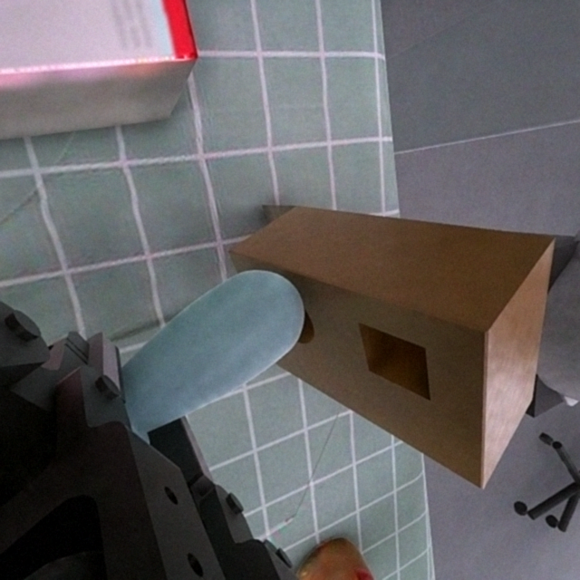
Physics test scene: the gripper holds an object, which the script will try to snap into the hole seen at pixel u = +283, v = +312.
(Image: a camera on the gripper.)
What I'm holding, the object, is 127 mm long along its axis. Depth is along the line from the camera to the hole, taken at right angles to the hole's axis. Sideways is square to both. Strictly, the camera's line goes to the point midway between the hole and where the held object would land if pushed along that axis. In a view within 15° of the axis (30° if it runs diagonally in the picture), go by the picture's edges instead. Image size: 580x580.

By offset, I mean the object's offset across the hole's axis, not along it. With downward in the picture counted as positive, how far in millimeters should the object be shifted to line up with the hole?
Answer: +3.9 mm
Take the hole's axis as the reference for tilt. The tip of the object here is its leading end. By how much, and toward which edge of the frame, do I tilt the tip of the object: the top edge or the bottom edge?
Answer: 4° toward the top edge
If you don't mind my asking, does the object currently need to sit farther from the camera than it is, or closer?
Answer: farther
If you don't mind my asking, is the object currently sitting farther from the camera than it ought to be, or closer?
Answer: closer
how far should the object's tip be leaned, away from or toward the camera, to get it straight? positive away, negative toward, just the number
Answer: +6°
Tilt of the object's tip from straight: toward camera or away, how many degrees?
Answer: Toward, 6°
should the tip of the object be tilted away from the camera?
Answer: yes
